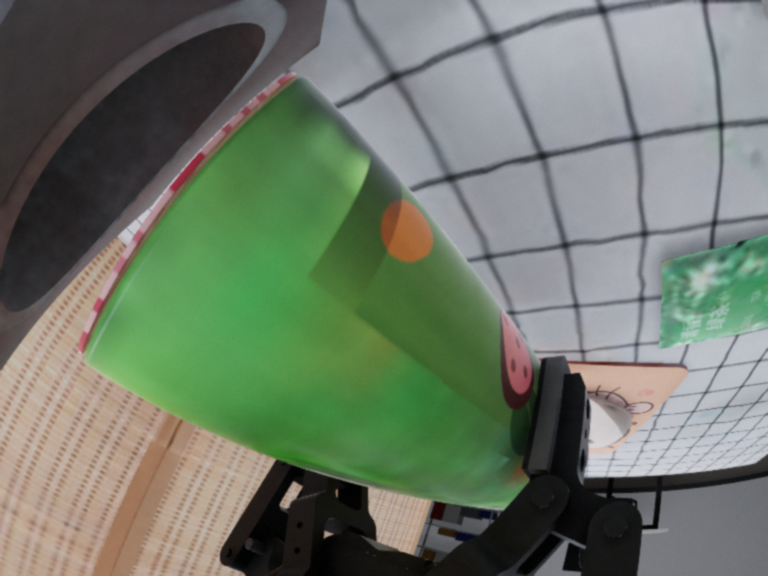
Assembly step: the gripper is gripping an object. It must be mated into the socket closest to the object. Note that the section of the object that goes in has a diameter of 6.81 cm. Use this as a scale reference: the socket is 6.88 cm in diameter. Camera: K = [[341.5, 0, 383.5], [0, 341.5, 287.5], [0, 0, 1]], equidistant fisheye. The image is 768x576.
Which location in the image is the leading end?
(174, 203)

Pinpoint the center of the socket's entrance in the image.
(130, 166)

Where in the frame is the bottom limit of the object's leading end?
(88, 340)

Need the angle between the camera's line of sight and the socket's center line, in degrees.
77.4 deg

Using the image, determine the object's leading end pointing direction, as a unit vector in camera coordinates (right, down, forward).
[-0.62, -0.56, -0.55]

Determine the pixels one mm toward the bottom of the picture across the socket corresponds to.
5.3

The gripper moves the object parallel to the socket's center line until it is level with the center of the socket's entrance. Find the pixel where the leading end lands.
(134, 163)

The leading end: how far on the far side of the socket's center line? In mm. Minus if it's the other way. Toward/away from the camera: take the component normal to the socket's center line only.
1

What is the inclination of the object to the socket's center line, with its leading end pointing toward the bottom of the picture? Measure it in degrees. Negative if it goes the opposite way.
4.5

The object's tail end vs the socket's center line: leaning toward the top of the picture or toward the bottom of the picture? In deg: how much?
Up, 4.5 deg
